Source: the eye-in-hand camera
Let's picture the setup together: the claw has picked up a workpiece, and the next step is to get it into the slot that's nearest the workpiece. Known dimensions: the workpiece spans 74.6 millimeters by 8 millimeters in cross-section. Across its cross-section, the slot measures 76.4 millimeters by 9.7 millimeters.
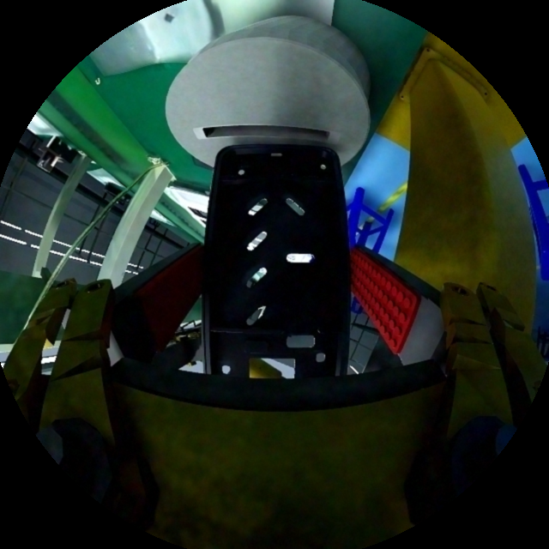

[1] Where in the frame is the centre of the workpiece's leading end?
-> (277, 147)
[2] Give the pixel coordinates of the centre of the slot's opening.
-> (264, 130)
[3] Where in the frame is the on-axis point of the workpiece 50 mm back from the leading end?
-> (277, 219)
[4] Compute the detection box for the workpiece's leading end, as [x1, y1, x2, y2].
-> [223, 145, 332, 154]
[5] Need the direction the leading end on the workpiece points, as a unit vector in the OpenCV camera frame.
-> [0.01, -1.00, 0.10]
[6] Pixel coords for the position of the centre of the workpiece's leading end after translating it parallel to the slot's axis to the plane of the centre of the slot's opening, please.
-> (278, 141)
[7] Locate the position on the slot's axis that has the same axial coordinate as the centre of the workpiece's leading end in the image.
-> (263, 136)
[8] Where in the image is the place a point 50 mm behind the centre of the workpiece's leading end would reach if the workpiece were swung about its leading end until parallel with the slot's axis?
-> (269, 219)
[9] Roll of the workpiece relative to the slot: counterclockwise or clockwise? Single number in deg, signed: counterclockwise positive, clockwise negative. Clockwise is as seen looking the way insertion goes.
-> -1
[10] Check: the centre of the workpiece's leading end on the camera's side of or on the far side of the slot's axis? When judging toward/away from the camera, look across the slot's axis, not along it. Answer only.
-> Far side
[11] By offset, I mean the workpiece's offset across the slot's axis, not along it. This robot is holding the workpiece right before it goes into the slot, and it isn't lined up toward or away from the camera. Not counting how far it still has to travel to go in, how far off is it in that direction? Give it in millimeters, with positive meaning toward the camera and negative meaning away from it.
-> -8.7 mm
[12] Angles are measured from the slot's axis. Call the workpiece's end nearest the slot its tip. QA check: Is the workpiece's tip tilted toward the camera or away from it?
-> The tip is tilted 2° away from the camera.
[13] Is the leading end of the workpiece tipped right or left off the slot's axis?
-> Left
